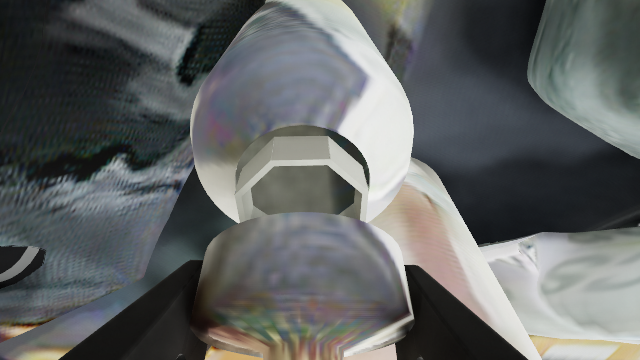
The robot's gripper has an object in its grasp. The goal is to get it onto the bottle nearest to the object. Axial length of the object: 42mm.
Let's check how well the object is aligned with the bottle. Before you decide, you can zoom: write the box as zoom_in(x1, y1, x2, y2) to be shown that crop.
zoom_in(130, 20, 470, 360)
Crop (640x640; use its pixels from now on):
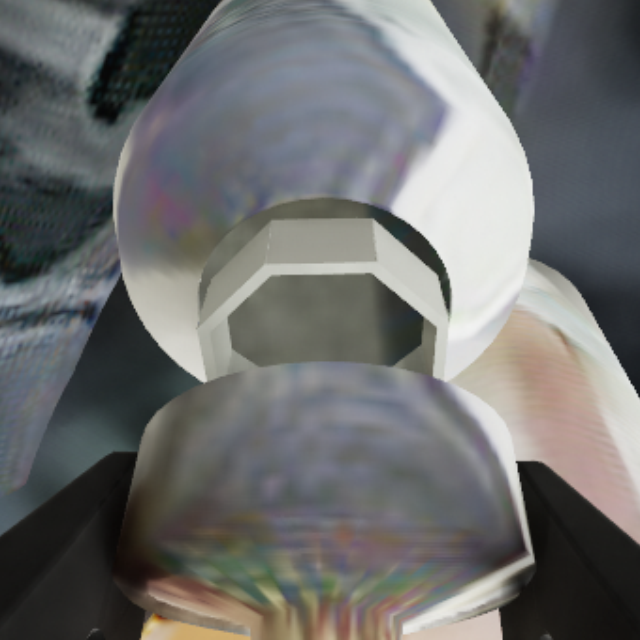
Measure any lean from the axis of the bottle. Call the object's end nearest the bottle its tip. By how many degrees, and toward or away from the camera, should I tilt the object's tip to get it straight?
14 degrees, away from the camera.
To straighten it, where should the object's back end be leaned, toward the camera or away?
It should be leaned toward the camera.
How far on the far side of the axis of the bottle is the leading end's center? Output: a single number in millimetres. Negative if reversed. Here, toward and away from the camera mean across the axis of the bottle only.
0
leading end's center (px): [328, 457]
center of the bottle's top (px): [325, 365]
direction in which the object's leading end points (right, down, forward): [-0.02, -0.76, 0.65]
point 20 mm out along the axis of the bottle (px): [322, 503]
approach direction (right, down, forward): [-0.03, -0.58, 0.82]
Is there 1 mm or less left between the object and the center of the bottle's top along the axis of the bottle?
no
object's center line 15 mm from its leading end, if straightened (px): [327, 597]
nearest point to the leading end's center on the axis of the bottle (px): [323, 457]
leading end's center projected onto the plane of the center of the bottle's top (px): [329, 366]
